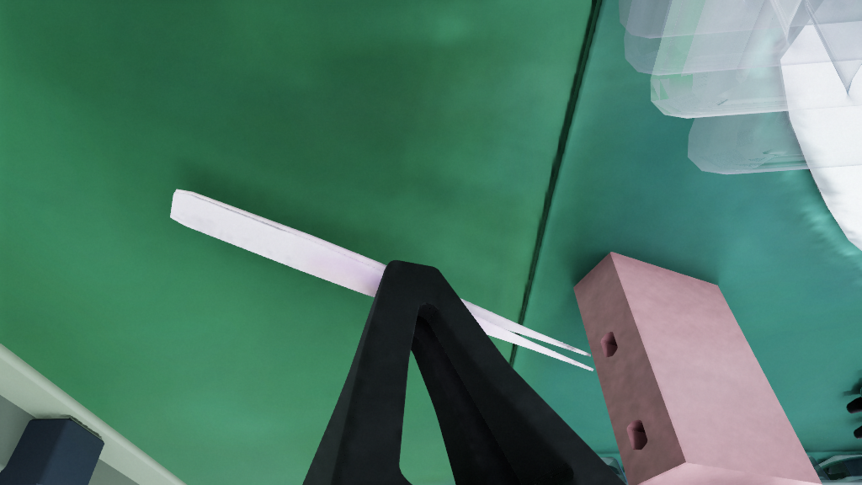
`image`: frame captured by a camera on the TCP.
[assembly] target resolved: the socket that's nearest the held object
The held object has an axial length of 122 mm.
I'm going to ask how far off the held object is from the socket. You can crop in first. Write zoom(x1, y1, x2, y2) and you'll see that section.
zoom(530, 300, 660, 430)
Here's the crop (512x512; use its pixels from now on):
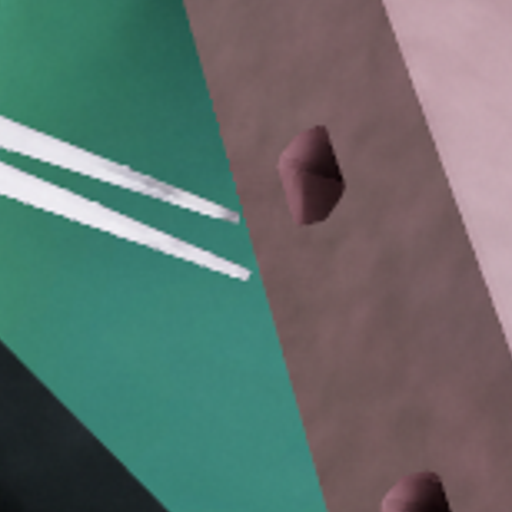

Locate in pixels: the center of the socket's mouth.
x=310, y=176

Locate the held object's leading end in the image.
x=240, y=245

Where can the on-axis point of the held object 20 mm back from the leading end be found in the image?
x=15, y=160

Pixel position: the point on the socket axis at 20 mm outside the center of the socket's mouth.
x=96, y=124

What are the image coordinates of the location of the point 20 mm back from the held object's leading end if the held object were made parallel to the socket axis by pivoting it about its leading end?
x=16, y=195

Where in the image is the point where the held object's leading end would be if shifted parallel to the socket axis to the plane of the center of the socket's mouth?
x=310, y=261

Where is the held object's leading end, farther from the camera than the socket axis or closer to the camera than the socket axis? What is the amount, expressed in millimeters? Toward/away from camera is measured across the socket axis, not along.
Closer, 1.7 mm

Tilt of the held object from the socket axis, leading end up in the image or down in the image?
Down

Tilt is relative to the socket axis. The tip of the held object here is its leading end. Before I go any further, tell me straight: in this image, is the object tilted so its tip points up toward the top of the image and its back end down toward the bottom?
No
